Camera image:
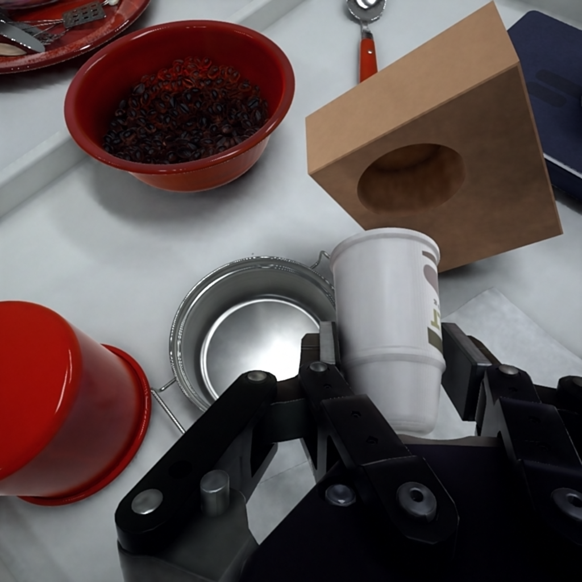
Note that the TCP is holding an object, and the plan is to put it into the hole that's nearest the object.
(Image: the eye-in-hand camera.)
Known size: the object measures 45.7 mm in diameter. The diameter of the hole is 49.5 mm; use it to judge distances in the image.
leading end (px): (382, 259)
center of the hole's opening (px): (410, 184)
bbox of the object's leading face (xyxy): [329, 227, 438, 284]
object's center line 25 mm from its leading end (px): (386, 312)
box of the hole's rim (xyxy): [356, 143, 466, 216]
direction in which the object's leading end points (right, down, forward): [0.04, -0.89, 0.46]
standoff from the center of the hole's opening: 40 mm
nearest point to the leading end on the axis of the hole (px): (424, 256)
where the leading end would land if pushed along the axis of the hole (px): (372, 187)
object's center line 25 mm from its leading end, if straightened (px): (390, 312)

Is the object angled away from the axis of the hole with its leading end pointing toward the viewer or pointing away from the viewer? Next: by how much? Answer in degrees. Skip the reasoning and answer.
1° away

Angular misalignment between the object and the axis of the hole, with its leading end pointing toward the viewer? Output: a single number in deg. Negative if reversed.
-1

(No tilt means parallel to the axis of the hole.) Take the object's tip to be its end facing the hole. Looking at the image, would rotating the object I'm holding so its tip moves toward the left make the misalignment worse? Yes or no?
No

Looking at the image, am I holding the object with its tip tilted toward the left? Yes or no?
No
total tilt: 3°
